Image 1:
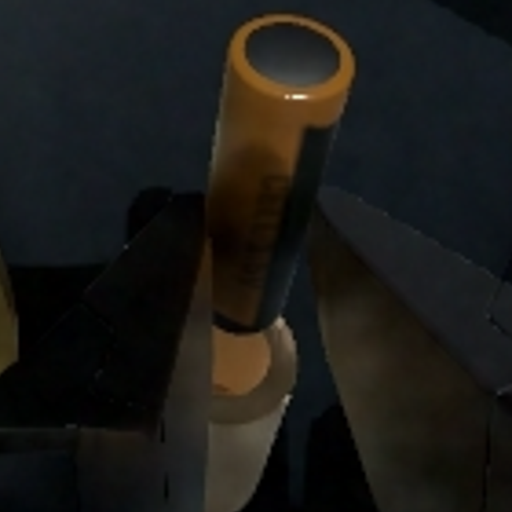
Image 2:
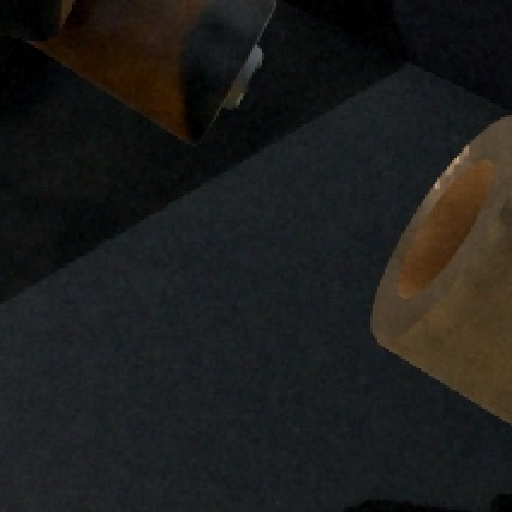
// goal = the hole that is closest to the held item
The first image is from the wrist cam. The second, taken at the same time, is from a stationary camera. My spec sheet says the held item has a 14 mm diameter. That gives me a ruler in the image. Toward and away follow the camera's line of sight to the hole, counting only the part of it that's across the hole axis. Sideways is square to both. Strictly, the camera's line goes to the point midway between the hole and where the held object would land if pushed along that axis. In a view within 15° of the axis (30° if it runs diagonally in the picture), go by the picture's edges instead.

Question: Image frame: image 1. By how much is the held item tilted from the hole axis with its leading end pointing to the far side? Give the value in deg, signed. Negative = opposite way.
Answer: -2

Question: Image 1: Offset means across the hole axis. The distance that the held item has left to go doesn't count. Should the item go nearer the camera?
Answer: No

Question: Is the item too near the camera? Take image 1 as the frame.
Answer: Yes
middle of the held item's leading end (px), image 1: (237, 297)
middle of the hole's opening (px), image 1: (226, 351)
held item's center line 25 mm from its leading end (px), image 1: (260, 195)
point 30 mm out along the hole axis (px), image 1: (246, 258)
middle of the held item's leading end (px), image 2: (249, 83)
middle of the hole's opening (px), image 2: (443, 229)
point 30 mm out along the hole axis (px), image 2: (155, 30)
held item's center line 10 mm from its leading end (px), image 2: (141, 10)
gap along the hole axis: 21.7 mm
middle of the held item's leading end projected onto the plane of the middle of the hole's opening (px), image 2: (452, 224)
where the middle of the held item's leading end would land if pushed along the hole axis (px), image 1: (224, 361)

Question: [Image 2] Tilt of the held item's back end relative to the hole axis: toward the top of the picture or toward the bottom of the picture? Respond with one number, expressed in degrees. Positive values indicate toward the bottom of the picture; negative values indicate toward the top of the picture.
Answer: 1

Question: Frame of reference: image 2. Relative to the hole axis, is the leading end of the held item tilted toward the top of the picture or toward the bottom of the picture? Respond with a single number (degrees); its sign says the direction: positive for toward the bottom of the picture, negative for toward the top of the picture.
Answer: -1

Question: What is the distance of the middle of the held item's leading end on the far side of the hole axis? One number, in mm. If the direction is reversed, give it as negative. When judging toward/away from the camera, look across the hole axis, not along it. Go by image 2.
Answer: -1.5

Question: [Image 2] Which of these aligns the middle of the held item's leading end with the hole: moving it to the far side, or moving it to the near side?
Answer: far side
